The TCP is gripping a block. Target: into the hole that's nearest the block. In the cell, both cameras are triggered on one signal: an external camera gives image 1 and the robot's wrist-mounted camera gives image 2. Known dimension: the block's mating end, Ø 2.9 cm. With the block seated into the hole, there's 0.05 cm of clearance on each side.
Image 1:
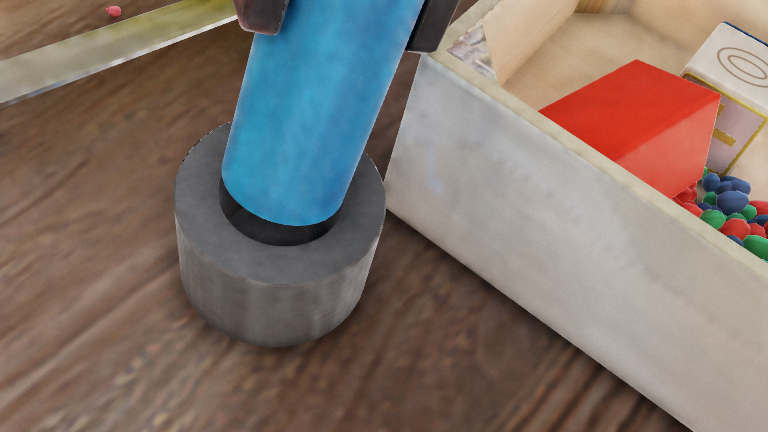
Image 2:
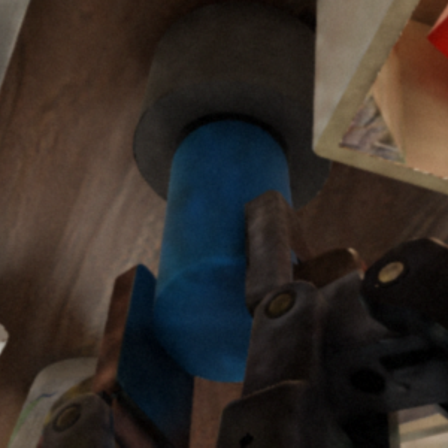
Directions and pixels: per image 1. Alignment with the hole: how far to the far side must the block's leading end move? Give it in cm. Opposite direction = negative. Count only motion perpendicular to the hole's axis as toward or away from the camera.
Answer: 0.03
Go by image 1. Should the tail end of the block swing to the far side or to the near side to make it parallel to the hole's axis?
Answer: near side
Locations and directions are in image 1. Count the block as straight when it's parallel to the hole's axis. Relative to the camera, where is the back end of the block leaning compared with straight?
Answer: Away from the camera
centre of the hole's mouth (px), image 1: [282, 192]
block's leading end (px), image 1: [283, 181]
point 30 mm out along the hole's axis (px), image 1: [291, 108]
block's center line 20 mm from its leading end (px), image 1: [305, 115]
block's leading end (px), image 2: [229, 171]
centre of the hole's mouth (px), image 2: [231, 157]
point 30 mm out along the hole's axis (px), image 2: [219, 247]
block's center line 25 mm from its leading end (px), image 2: [229, 226]
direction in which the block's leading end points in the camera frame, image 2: [0.02, -0.45, 0.89]
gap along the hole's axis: 0.47 cm
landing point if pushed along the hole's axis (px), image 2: [231, 158]
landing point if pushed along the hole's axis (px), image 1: [282, 193]
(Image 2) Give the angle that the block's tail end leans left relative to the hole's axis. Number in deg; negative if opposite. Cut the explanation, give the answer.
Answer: -4
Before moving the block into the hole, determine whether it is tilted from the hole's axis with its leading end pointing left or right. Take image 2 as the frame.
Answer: left
